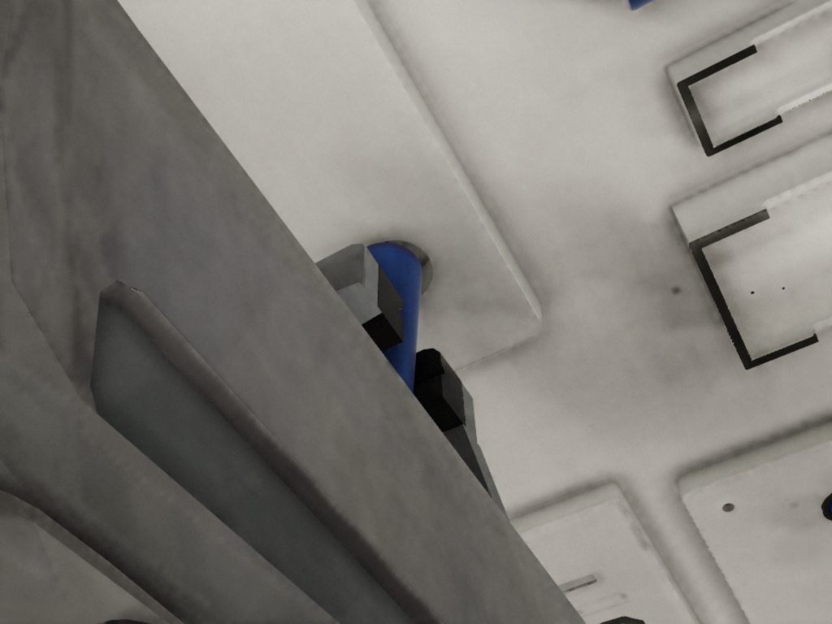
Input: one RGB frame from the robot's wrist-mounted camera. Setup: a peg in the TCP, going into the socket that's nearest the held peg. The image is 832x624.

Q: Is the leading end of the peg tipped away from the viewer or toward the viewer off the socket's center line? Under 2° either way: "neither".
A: Toward
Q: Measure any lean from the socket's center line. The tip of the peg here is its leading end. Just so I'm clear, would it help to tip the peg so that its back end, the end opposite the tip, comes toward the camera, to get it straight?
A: Yes
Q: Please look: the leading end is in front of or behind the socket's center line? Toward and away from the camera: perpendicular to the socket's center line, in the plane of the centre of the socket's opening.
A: In front
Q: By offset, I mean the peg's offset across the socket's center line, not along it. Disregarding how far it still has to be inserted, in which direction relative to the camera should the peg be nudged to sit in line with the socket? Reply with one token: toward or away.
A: away
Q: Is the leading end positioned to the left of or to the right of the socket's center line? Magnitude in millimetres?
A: 2 mm left
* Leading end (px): x=387, y=269
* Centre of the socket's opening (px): x=396, y=272
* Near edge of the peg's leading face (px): x=390, y=241
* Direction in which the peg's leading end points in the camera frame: [0.05, -0.64, 0.77]
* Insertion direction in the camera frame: [0.03, -0.53, 0.84]
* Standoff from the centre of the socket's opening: 3 mm
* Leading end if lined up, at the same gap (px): x=396, y=279
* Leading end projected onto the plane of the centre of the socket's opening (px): x=388, y=263
